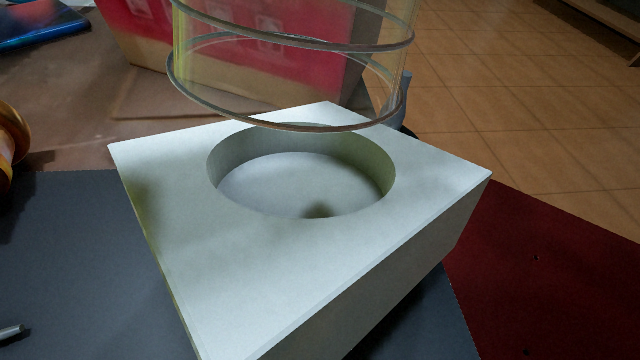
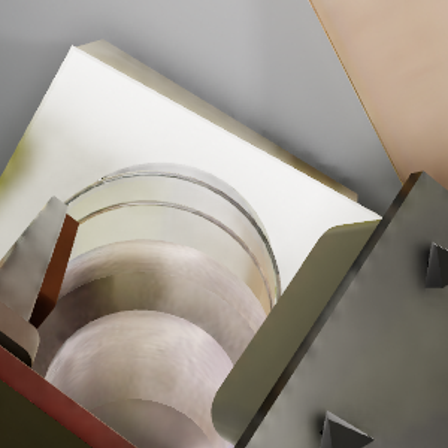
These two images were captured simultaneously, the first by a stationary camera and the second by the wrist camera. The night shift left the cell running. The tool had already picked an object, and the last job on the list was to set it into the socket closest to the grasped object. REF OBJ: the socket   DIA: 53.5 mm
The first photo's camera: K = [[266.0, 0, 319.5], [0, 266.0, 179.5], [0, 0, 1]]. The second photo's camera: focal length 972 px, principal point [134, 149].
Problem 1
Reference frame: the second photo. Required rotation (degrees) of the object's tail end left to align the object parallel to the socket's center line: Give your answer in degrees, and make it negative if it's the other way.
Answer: -6
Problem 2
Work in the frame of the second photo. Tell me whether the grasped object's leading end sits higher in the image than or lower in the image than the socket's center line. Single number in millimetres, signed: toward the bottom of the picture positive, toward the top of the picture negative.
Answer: -2.2
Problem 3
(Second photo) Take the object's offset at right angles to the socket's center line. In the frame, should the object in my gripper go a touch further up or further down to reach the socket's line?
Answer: down
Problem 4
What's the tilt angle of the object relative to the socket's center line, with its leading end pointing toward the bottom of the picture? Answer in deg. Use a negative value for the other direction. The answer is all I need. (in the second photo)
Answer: -8
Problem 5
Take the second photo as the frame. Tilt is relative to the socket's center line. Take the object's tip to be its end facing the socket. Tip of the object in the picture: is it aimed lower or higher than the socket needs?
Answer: higher
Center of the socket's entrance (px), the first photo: [303, 156]
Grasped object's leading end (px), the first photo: [293, 73]
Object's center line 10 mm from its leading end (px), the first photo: [297, 26]
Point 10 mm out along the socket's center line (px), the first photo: [305, 124]
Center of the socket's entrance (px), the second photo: [159, 279]
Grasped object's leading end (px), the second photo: [151, 294]
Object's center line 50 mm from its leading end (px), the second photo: [140, 414]
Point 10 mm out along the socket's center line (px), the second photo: [163, 289]
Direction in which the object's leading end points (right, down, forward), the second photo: [0.05, -0.22, 0.97]
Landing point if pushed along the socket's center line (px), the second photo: [142, 270]
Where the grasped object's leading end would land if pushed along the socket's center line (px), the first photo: [291, 160]
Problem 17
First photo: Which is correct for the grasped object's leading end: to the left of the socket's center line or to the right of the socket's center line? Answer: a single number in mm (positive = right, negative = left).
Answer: -3.5
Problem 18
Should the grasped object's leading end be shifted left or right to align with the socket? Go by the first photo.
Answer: Right
